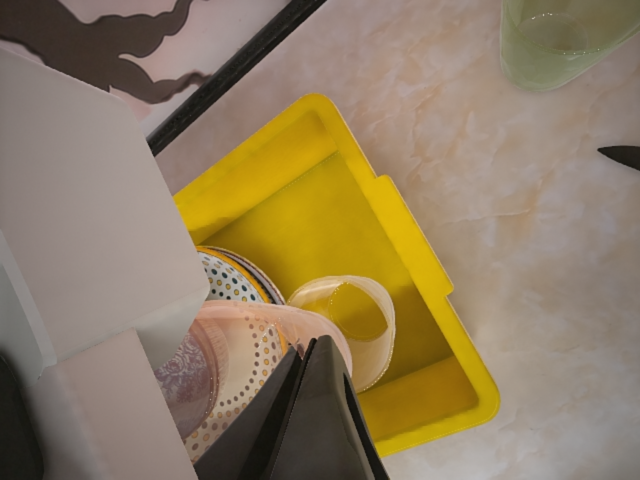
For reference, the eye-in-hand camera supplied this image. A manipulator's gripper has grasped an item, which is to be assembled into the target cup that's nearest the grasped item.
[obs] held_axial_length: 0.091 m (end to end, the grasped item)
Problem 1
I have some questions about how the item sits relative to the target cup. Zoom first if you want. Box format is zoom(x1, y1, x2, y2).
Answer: zoom(150, 200, 430, 480)
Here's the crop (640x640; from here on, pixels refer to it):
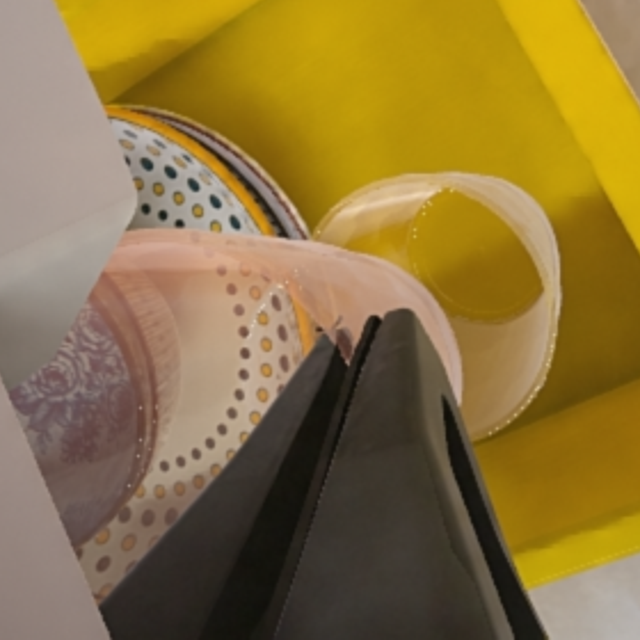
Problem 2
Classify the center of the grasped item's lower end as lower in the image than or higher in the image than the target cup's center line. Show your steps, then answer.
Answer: Leading end at (349, 370), target cup at (418, 311)
Gap along the axis ≈ 38.9 mm
Pushed straight in, it lands at (396, 325)
Its miss has a component of 16.6 px toward the bottom of the picture
Scale that way ≈ 3.19 px/mm
Offset = 16.6 / 3.19 = 5.2 mm
Final answer: lower
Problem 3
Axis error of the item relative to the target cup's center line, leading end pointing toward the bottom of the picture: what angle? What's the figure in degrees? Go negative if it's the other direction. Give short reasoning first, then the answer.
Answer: Leading end at (349, 370)
50 mm back along its center line: (265, 423)
If it were straight, that would be at (259, 455)
The difference has a component of 31.8 px toward the top of the picture
At about 4.75 px/mm, that's 31.8 / 4.75 = 6.7 mm
Its rear end leans asin(6.7 / 50) = 8° that way, so its leading end points toward the bottom of the picture
Final answer: 8
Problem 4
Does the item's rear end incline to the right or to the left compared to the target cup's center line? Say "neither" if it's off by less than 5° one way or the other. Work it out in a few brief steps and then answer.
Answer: Leading end at (349, 370)
50 mm back along its center line: (265, 423)
If it were straight, that would be at (259, 455)
The difference has a component of 4.8 px to the right
At about 4.36 px/mm, that's 4.8 / 4.36 = 1.1 mm
Its rear end leans asin(1.1 / 50) = 1° that way, so its leading end points to the left
Final answer: neither
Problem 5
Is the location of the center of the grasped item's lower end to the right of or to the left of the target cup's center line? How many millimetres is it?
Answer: left, 7.2 mm
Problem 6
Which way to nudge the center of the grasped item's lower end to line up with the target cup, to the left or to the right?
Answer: right
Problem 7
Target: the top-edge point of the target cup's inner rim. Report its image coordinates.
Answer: (418, 182)
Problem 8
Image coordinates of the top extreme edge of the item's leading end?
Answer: (354, 252)
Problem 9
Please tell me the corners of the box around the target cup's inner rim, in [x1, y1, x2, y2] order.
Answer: [301, 183, 548, 440]
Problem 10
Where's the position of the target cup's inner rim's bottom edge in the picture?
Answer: (418, 439)
